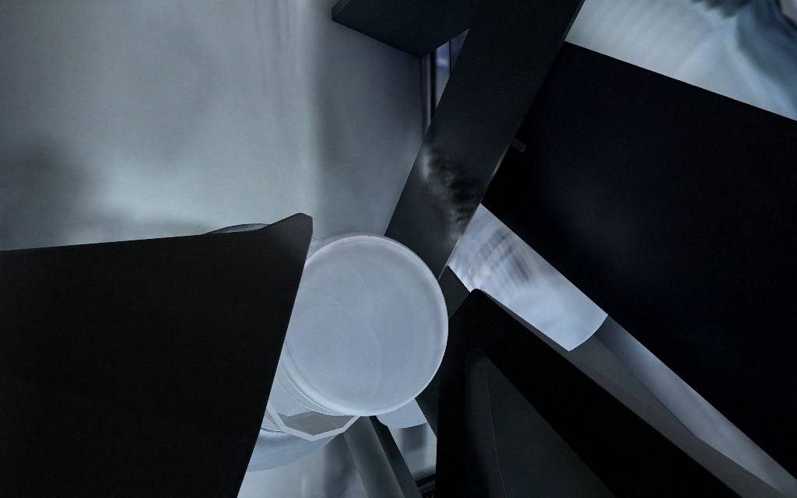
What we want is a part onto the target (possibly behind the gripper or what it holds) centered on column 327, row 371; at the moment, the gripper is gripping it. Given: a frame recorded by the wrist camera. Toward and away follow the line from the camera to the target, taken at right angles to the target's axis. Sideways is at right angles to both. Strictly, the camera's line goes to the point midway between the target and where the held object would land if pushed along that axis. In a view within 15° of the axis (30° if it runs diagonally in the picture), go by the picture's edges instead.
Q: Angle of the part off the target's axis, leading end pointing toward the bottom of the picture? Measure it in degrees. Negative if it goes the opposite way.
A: 6
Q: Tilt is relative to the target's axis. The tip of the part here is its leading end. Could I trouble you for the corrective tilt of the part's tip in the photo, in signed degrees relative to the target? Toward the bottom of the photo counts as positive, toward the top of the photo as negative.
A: -6°
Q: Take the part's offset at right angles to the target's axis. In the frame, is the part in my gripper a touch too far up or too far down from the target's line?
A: up
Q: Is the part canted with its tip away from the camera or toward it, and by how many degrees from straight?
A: Tip away from the camera, 15°
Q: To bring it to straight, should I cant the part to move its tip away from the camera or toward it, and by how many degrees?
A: Tip toward the camera, 15°
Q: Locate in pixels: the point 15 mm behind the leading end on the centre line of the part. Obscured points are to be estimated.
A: (367, 322)
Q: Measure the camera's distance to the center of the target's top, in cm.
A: 12.3 cm
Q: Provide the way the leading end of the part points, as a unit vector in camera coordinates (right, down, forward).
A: [-0.40, 0.24, 0.89]
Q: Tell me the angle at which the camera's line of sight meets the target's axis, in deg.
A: 29
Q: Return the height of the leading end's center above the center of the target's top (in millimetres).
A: 10.2
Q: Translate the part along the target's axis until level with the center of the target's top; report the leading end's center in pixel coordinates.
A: (330, 322)
